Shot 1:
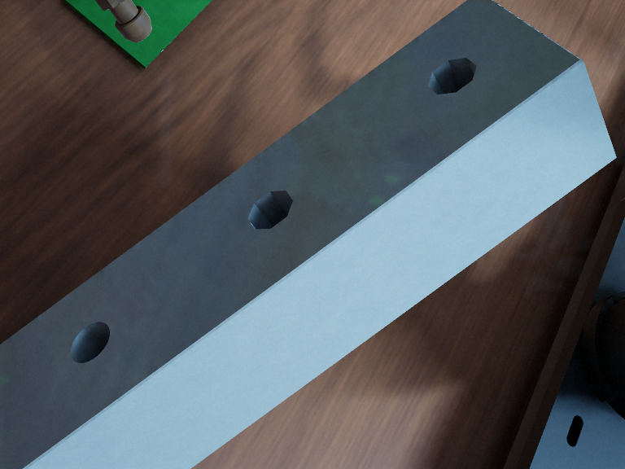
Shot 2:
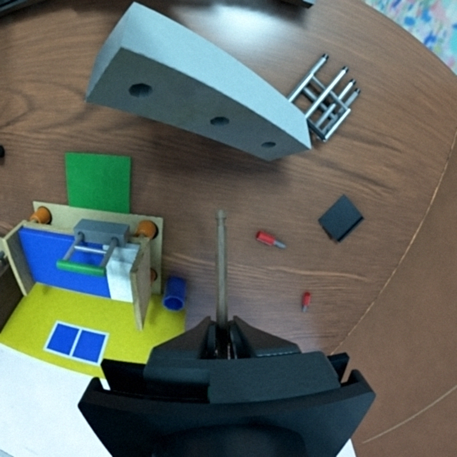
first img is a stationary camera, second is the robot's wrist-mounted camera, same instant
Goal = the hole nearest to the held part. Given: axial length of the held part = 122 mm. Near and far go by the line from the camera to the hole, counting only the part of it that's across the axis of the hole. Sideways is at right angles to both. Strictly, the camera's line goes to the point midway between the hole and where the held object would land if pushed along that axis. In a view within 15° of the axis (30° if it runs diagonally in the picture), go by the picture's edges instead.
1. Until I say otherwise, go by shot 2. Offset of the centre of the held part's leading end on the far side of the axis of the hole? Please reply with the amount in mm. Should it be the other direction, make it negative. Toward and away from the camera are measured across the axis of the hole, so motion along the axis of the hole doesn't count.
0
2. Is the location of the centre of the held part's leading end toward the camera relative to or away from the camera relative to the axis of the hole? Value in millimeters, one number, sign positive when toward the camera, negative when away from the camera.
0
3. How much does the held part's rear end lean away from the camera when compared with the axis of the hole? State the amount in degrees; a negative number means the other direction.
0.7
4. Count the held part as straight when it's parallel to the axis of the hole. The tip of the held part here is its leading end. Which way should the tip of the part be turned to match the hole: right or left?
Left
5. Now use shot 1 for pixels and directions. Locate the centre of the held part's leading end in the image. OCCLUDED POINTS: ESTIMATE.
(142, 35)
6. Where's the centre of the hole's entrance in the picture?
(270, 209)
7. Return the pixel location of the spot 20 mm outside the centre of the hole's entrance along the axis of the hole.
(235, 165)
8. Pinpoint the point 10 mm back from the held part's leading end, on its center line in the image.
(118, 2)
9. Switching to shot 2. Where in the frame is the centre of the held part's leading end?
(220, 209)
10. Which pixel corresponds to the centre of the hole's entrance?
(219, 121)
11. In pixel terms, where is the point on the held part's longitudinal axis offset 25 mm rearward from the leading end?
(221, 247)
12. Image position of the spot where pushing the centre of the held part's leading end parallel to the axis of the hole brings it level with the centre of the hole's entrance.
(215, 121)
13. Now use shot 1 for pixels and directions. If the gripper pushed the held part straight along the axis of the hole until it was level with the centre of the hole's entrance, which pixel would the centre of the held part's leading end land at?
(272, 201)
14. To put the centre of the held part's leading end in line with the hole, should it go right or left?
left
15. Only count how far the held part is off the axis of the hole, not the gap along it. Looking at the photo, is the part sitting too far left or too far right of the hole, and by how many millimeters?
Too far right, 2 mm
